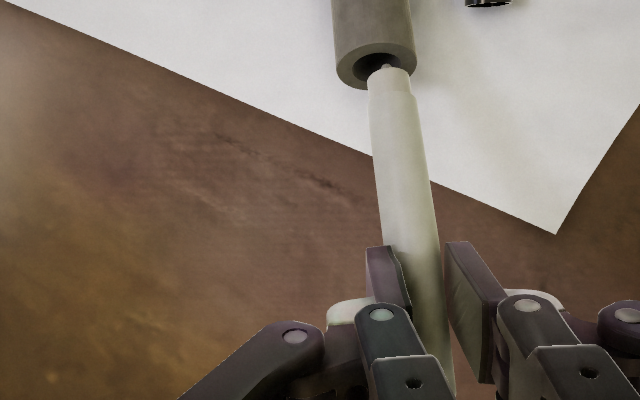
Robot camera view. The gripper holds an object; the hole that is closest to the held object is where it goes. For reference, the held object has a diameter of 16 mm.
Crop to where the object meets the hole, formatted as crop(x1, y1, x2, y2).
crop(280, 0, 500, 220)
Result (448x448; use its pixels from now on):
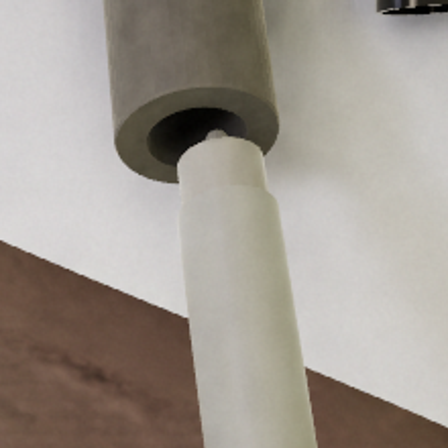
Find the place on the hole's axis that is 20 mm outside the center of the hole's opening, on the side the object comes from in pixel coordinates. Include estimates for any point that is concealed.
(208, 243)
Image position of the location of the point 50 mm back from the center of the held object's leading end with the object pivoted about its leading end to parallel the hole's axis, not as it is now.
(250, 416)
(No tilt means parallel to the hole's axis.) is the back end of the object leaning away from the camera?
no
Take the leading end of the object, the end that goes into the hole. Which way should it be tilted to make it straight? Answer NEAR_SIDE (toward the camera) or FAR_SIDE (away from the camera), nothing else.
NEAR_SIDE
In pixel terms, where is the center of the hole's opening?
(197, 138)
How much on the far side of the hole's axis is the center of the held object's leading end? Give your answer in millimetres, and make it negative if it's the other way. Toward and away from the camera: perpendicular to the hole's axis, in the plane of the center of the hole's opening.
-3.2
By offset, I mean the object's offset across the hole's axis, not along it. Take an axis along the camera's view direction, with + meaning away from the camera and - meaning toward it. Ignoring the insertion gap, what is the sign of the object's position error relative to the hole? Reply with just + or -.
-
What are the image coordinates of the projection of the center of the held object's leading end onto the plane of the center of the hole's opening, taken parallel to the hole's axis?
(214, 124)
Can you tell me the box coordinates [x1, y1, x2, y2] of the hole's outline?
[146, 107, 247, 167]
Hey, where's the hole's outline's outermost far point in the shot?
(200, 166)
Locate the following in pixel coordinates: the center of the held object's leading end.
(215, 132)
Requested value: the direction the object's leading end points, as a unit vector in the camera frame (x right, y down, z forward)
[-0.06, -0.90, 0.43]
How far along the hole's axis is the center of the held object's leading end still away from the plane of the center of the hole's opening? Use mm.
1.5 mm
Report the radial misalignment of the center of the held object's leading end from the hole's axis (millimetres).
4.5 mm
